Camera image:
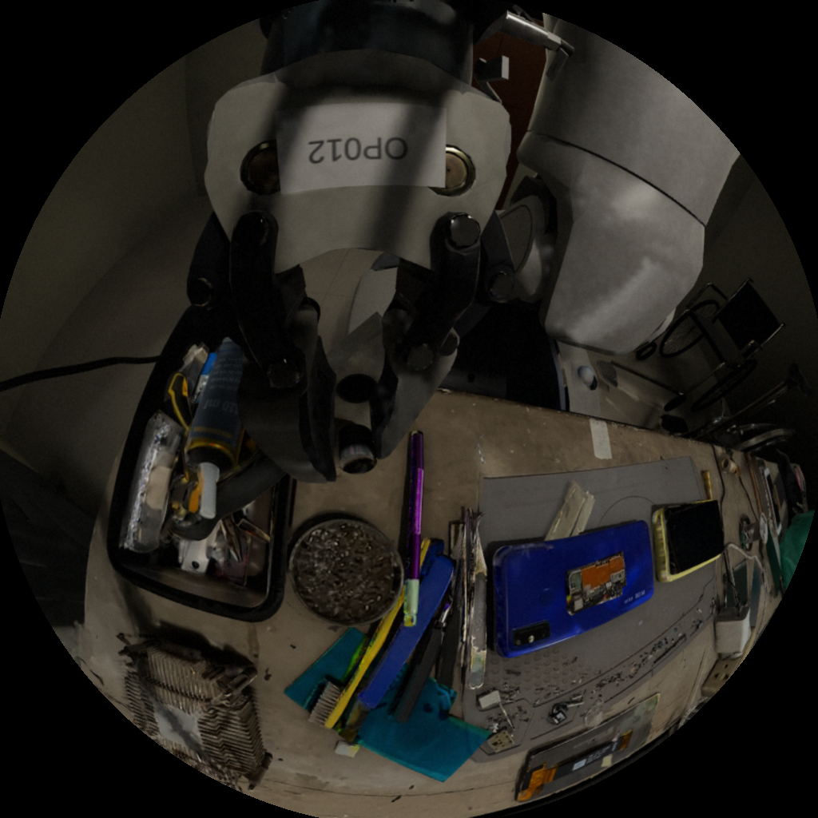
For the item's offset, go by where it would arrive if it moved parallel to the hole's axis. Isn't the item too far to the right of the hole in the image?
No

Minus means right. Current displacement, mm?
3.4 mm

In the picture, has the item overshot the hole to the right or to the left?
It has overshot to the left.

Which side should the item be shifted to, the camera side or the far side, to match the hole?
The far side, 3.8 mm.

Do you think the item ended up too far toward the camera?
Yes

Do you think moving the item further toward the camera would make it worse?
Yes
